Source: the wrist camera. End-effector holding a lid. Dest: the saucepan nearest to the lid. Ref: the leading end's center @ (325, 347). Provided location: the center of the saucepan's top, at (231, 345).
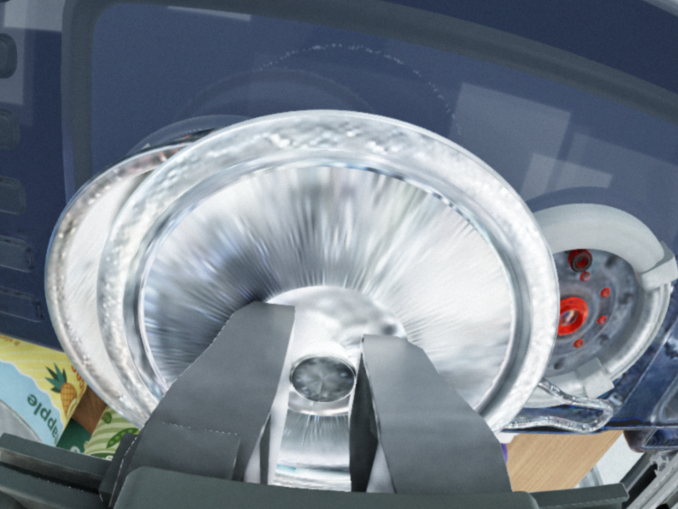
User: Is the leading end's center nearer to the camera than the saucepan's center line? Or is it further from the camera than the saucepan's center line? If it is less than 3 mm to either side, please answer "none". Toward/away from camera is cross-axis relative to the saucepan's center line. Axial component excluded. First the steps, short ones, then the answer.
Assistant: Leading end at (325, 347), saucepan at (231, 345)
Gap along the axis ≈ 5.7 mm
Pushed straight on, it lands at (326, 330)
Its miss has a component of 33.2 px nearer to the camera
Scale that way ≈ 3.28 px/mm
Offset = 33.2 / 3.28 = 10.1 mm
=> nearer

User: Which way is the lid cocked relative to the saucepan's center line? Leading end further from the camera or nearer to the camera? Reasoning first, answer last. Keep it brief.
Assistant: Leading end at (325, 347)
10 mm back along its center line: (323, 378)
If it were straight, that would be at (322, 380)
The difference has a component of 1.6 px nearer to the camera
At about 3.57 px/mm, that's 1.6 / 3.57 = 0.4 mm
Its tail end leans asin(0.4 / 10) = 2° that way, so its leading end points further from the camera
=> further

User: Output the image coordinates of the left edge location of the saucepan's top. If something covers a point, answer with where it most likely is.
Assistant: (43, 298)

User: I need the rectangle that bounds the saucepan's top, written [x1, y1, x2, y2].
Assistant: [43, 139, 445, 467]

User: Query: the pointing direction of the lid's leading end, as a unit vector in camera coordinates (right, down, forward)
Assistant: [0.05, -0.44, 0.90]

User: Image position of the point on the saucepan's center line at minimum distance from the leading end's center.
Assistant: (226, 361)
